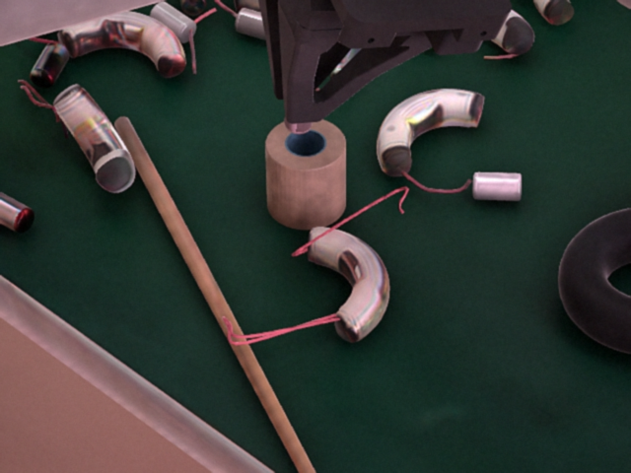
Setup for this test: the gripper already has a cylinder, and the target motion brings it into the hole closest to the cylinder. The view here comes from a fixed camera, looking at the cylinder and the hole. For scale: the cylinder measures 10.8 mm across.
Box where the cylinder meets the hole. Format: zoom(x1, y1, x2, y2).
zoom(250, 100, 360, 210)
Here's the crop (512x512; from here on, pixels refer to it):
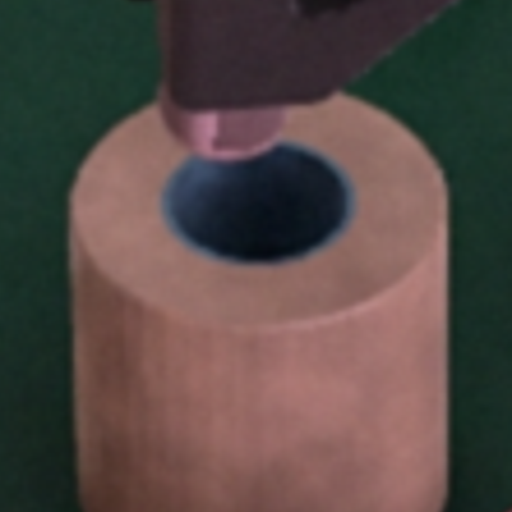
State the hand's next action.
Swing the cylinder's back end 5 degrees left and 8 degrees farther from the camera, pivoting on its leading end. Shift the cylinder 2.9 mm right. Then guide it straight in.
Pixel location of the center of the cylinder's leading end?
[222, 117]
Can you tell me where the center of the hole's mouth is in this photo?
[258, 201]
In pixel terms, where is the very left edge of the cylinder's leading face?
[157, 114]
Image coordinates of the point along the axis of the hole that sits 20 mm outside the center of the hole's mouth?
[255, 20]
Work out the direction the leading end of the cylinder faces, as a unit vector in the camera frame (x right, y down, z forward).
[-0.08, 0.62, 0.78]
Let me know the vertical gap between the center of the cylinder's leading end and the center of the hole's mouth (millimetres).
10.5 mm
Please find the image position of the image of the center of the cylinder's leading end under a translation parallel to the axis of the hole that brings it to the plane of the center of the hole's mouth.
[224, 212]
